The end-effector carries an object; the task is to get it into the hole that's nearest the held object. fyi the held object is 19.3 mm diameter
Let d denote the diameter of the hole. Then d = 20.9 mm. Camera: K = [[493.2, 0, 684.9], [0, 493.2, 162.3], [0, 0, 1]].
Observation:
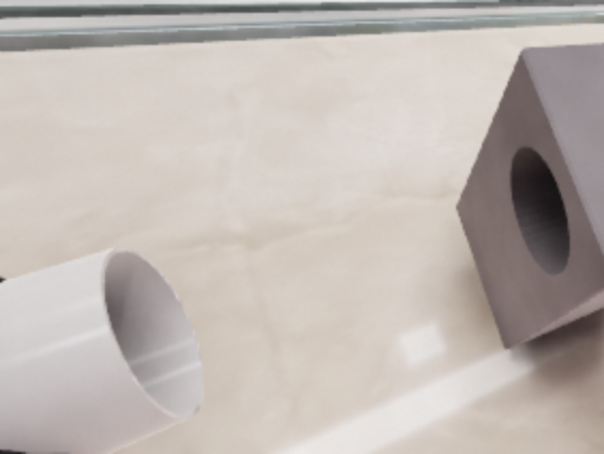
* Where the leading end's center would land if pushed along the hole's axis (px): (538, 221)
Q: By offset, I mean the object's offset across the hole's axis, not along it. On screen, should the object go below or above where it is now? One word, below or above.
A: above
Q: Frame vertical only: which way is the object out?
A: Toward the bottom
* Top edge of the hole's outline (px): (519, 147)
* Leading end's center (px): (158, 331)
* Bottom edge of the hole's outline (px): (555, 275)
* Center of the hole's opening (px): (537, 211)
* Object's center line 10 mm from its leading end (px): (16, 384)
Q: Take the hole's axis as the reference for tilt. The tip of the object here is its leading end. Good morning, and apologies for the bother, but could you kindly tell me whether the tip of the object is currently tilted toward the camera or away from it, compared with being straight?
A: Toward
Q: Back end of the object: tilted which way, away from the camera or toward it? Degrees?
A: Away from the camera, 6°
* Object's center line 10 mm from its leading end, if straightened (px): (6, 376)
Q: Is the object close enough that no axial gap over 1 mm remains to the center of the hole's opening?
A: No
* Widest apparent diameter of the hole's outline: 133 px
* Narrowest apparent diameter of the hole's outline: 49 px
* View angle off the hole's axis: 69°
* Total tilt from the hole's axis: 8°
